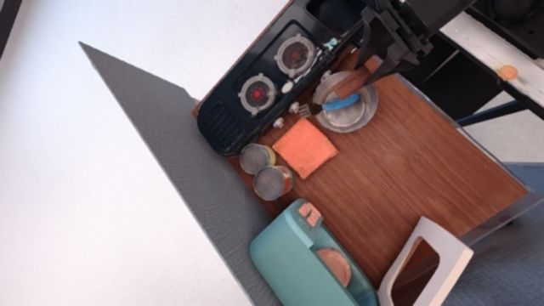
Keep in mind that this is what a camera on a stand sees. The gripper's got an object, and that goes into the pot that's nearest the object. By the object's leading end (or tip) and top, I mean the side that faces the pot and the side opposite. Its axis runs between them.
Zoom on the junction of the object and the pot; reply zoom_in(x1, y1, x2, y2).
zoom_in(270, 10, 430, 170)
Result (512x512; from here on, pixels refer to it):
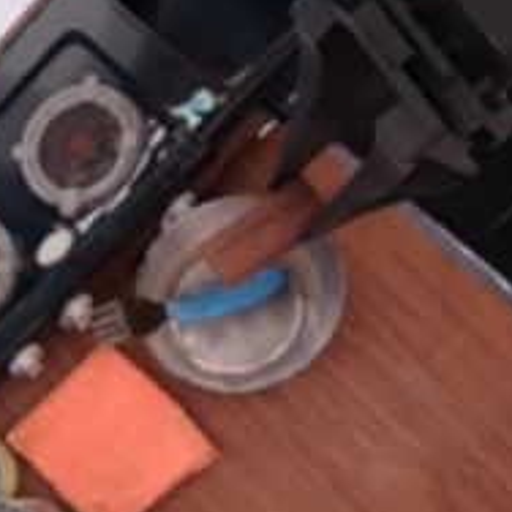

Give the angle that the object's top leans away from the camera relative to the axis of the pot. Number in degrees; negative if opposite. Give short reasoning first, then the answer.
Leading end at (263, 234)
10 mm back along its center line: (263, 228)
If it were straight, that would be at (263, 228)
The difference has a component of 0.4 px further from the camera
At about 1.78 px/mm, that's 0.4 / 1.78 = 0.2 mm
Its top leans asin(0.2 / 10) = 1° that way, so its leading end points nearer to the camera
Final answer: +1

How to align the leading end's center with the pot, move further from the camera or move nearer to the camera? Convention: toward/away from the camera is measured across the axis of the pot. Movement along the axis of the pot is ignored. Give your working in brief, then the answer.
Leading end at (263, 234), pot at (235, 293)
Gap along the axis ≈ 13.2 mm
Pushed straight in, it lands at (262, 242)
Its miss has a component of 50.2 px further from the camera
Scale that way ≈ 1.68 px/mm
Offset = 50.2 / 1.68 = 29.9 mm
Final answer: Nearer

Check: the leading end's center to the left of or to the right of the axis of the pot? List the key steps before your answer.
Leading end at (263, 234), pot at (235, 293)
Gap along the axis ≈ 13.2 mm
Pushed straight in, it lands at (262, 242)
Its miss has a component of 22.9 px to the right
Scale that way ≈ 1.78 px/mm
Offset = 22.9 / 1.78 = 12.9 mm
Final answer: Right

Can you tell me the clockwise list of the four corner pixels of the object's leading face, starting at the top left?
(195, 246), (299, 175), (335, 222), (227, 293)

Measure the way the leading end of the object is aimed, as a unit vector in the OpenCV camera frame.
[0.32, 0.06, 0.94]

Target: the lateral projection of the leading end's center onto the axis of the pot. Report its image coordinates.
(235, 287)
